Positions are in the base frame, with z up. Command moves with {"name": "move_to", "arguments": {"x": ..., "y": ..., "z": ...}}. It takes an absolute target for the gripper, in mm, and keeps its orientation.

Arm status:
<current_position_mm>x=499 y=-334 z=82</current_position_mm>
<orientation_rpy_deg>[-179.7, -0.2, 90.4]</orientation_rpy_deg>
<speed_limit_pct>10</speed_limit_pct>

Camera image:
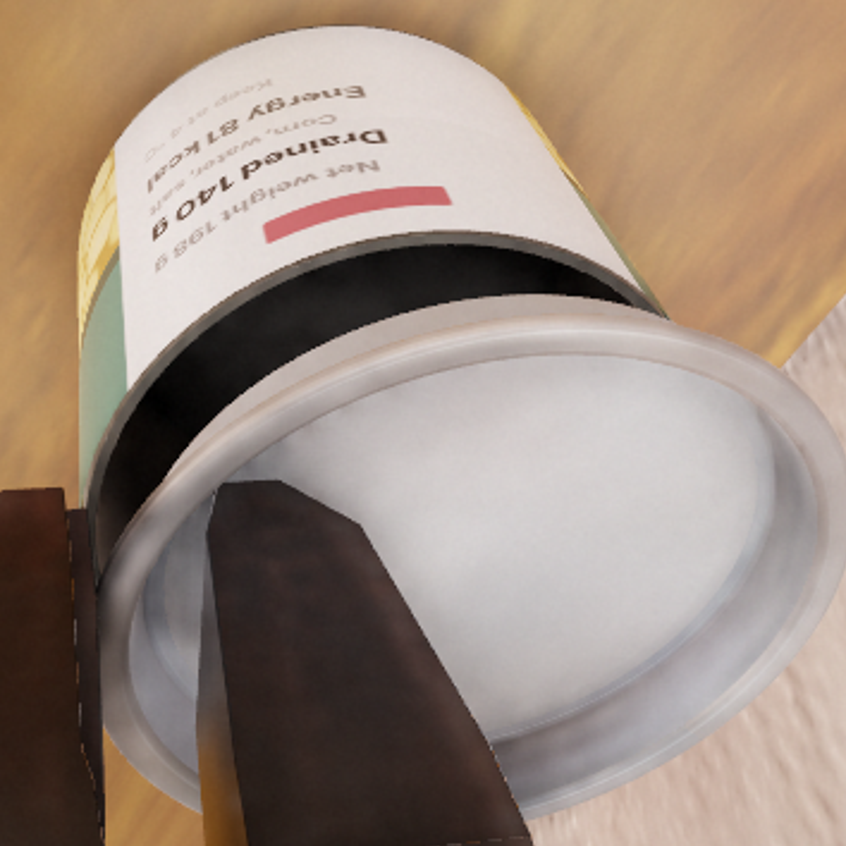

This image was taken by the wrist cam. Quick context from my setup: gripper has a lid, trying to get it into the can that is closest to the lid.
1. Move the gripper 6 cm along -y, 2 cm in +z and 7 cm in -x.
{"name": "move_to", "arguments": {"x": 429, "y": -394, "z": 102}}
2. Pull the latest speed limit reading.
10%
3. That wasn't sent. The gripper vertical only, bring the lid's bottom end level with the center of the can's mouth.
{"name": "move_to", "arguments": {"x": 499, "y": -334, "z": 68}}
